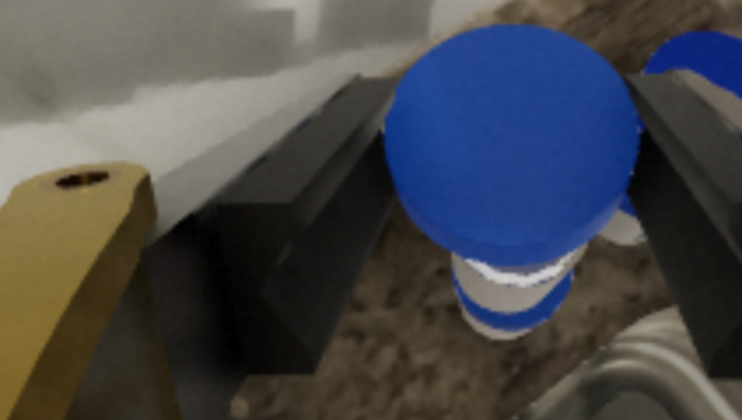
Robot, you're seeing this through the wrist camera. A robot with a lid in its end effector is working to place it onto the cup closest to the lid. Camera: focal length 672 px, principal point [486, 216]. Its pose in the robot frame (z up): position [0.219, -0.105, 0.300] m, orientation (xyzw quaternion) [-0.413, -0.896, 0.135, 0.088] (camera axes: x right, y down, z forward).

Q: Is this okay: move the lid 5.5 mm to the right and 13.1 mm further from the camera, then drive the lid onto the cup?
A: Not yet. Tilt the lid's rear end 6° to the right and 4° nearer to the camera, pivoting on its leading end. Then make that move, and guide it straight on.
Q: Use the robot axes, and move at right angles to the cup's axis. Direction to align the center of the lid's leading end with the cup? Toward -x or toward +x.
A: -x
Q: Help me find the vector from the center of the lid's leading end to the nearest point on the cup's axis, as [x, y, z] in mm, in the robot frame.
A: [-14.2, -0.8, 0.0]
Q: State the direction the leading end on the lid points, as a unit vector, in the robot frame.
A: [0.02, 0.12, -0.99]
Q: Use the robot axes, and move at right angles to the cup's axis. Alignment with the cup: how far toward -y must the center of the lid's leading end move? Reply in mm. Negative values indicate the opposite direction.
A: 0.8
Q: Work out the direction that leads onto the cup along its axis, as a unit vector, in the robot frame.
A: [0.00, 0.00, -1.00]
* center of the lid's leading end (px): [510, 153]
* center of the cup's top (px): [518, 216]
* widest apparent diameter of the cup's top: 132 px
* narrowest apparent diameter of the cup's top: 123 px
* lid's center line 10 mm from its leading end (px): [510, 126]
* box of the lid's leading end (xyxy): [391, 55, 630, 266]
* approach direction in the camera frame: [-0.05, 0.31, 0.95]
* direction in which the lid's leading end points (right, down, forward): [0.03, 0.40, 0.92]
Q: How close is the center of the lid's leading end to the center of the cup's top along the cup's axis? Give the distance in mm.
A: Unclear at this size: roughly 64 to 85 mm. A closer look would settle it.
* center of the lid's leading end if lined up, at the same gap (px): [552, 101]
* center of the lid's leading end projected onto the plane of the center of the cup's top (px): [490, 252]
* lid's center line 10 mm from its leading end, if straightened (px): [515, 130]
